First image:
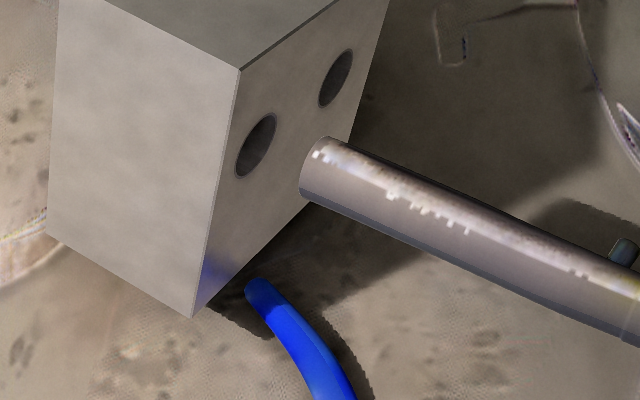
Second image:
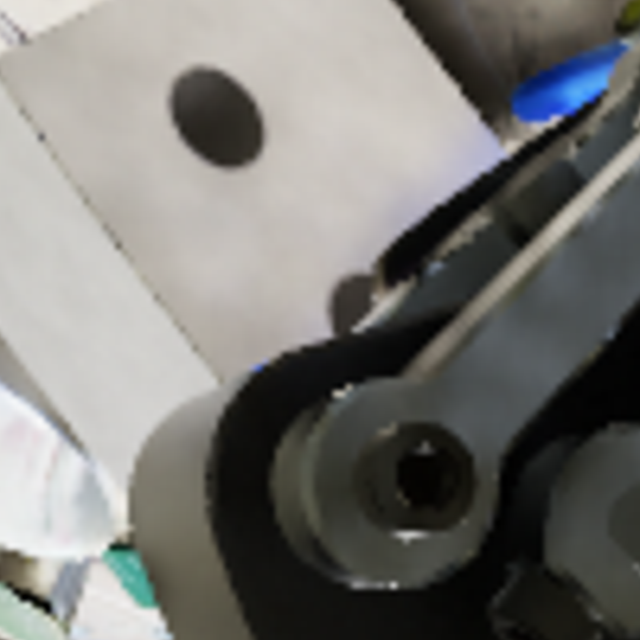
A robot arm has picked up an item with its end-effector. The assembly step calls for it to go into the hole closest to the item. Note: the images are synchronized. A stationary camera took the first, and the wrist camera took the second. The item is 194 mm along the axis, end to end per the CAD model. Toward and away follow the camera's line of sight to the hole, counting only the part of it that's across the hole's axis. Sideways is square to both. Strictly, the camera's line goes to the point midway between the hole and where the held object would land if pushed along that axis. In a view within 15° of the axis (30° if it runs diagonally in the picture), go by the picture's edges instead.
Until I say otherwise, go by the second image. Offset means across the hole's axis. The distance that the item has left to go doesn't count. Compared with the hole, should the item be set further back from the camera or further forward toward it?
Further back
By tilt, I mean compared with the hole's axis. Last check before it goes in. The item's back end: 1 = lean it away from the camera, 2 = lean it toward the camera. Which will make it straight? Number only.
1
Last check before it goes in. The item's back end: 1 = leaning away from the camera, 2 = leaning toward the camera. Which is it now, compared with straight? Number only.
2
